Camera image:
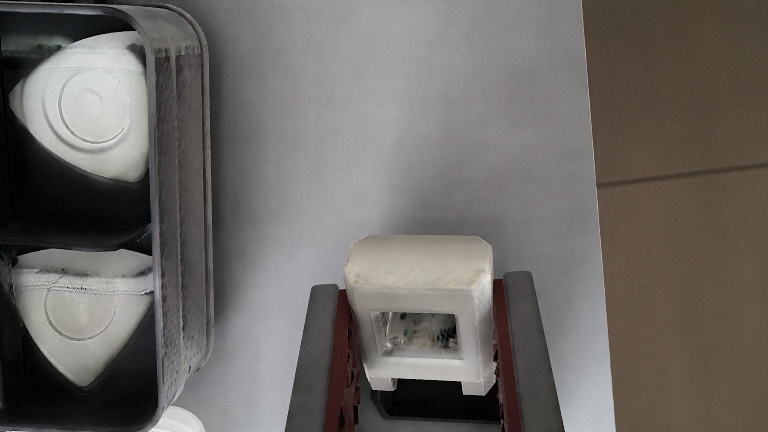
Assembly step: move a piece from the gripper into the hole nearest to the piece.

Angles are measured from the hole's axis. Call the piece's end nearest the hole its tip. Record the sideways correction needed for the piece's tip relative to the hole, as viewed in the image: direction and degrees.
Left, 8°
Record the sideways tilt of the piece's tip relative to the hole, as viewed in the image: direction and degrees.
Right, 8°
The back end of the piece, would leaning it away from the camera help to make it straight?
No
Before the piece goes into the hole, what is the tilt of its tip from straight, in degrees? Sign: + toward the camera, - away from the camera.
+2°
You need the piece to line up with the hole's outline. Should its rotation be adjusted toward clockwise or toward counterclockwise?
It should be adjusted toward counterclockwise.
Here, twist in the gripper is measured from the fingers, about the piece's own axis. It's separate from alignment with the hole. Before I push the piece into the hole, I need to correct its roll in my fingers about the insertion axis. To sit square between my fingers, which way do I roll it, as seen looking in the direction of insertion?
Counterclockwise
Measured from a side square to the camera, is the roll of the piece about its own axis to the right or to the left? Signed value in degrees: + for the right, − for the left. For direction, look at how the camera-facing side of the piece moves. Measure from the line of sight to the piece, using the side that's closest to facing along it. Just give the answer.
-13
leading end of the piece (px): (432, 375)
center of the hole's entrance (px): (444, 386)
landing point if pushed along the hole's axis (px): (431, 387)
